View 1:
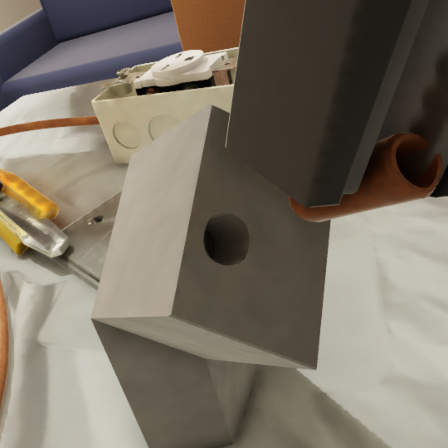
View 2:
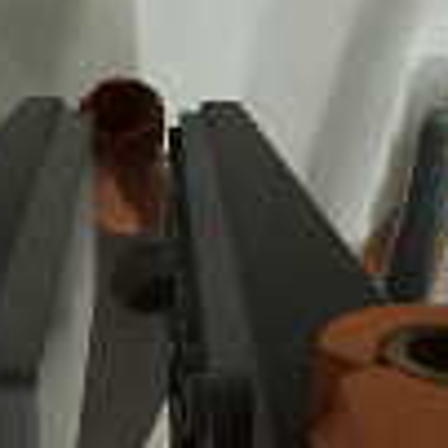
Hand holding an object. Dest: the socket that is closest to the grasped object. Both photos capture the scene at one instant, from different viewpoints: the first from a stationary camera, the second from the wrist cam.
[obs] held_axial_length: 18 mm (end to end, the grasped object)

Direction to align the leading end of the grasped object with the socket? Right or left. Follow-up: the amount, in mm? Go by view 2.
0.9 mm left

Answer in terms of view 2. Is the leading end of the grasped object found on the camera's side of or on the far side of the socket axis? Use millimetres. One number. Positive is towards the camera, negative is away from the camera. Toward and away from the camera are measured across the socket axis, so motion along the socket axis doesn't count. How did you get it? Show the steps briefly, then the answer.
View 2: leading end at (134, 206), socket at (152, 276)
View 1: leading end at (308, 196), socket at (226, 238)
Let g be the gap along the axis, d the offset away from view 2's camera, and s the offset to the right in view 2
s ≈ 0.9 mm
In view 2 it looks 8.0 mm out along the axis: 0.5 g + 0.87 d - 0.01 s = 8.0
In view 1 it looks 13.3 mm out along the axis: 0.66 g + 0.14 d - 0.74 s = 13.3
Solving: g = 21.9 mm, d = -3.4 mm
Answer: 3.4

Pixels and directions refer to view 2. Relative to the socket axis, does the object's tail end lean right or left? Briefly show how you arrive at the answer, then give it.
Leading end at (134, 206)
10 mm back along its center line: (127, 154)
If it were straight, that would be at (115, 155)
The difference has a component of 11.3 px right
At about 9.74 px/mm, that's 11.3 / 9.74 = 1.2 mm
Its tail end leans asin(1.2 / 10) = 7° that way, so its leading end points left
Answer: Right
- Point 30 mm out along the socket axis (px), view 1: (371, 202)
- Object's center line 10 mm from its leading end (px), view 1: (363, 179)
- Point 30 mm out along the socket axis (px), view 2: (101, 144)
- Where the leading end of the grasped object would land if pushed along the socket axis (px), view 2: (167, 295)
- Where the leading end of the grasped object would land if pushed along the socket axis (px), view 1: (215, 224)

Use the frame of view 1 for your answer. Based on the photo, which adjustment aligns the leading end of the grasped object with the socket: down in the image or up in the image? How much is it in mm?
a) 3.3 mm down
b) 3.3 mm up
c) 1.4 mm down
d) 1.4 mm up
a

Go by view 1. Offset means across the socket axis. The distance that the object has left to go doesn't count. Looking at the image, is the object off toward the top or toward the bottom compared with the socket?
It's off toward the top of the image.
